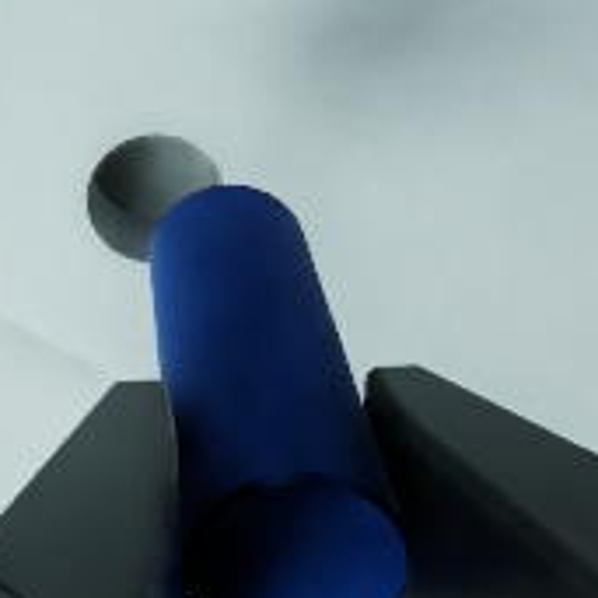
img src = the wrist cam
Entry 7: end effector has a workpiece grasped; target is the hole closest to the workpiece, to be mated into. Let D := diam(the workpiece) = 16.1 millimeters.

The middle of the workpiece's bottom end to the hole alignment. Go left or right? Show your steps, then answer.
Leading end at (227, 254), hole at (156, 200)
Gap along the axis ≈ 25.3 mm
Pushed straight in, it lands at (212, 163)
Its miss has a component of 59.3 px right
Scale that way ≈ 8.31 px/mm
Offset = 59.3 / 8.31 = 7.1 mm
=> Left

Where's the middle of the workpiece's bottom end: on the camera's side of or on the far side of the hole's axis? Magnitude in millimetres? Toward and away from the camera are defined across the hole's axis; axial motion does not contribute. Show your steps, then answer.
Leading end at (227, 254), hole at (156, 200)
Gap along the axis ≈ 25.3 mm
Pushed straight in, it lands at (212, 163)
Its miss has a component of 30.4 px towards the camera
Scale that way ≈ 7.68 px/mm
Offset = 30.4 / 7.68 = 4.0 mm
=> Camera's side, 4.0 mm

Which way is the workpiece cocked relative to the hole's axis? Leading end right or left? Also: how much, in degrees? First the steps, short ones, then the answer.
Leading end at (227, 254)
30 mm back along its center line: (263, 418)
If it were straight, that would be at (253, 412)
The difference has a component of 9.1 px right
At about 12.28 px/mm, that's 9.1 / 12.28 = 0.7 mm
Its tail end leans asin(0.7 / 30) = 1° that way, so its leading end points left
=> Left, 1°

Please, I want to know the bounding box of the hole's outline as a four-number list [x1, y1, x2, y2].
[87, 135, 226, 262]

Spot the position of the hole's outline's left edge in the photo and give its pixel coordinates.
(87, 207)

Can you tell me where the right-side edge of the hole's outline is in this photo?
(226, 192)

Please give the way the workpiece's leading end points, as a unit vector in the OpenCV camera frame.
[-0.03, -0.38, 0.92]

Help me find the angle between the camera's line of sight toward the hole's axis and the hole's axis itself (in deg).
23°
